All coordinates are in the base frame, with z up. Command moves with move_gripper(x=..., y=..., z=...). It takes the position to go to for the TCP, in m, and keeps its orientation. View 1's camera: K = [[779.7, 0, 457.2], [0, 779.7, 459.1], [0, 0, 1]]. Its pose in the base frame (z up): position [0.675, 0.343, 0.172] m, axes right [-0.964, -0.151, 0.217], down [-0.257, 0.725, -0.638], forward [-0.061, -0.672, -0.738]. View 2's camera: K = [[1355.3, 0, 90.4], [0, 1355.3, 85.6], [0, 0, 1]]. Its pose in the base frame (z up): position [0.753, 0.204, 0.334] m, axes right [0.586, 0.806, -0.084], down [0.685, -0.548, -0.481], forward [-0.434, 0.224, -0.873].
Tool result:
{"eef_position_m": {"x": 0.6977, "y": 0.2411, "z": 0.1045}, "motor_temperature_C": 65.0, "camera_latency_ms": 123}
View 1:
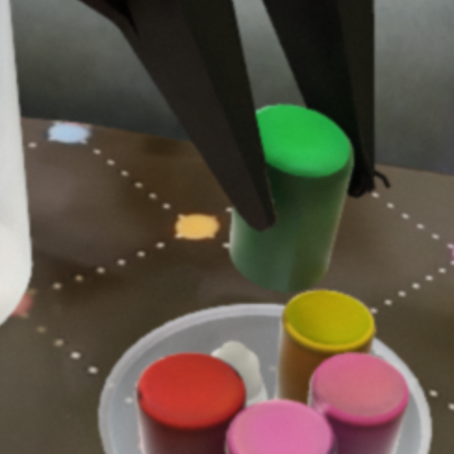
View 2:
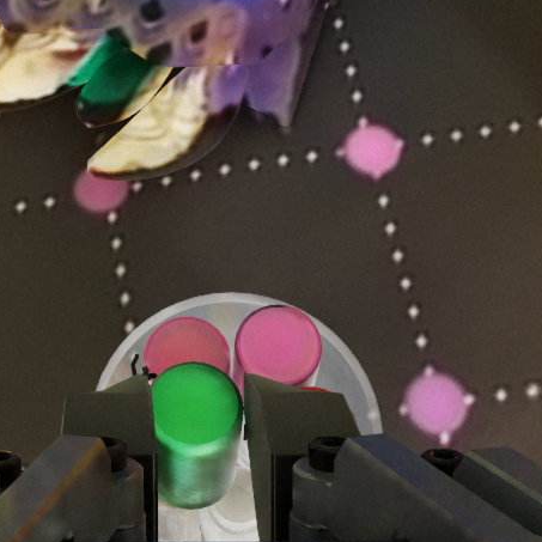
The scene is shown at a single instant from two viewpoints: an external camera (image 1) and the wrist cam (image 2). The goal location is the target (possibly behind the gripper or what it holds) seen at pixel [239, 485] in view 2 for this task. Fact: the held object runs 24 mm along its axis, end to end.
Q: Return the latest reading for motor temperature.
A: 65.0 C
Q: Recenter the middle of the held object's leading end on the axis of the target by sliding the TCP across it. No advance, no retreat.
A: move_gripper(x=0.7030, y=0.2483, z=0.1045)
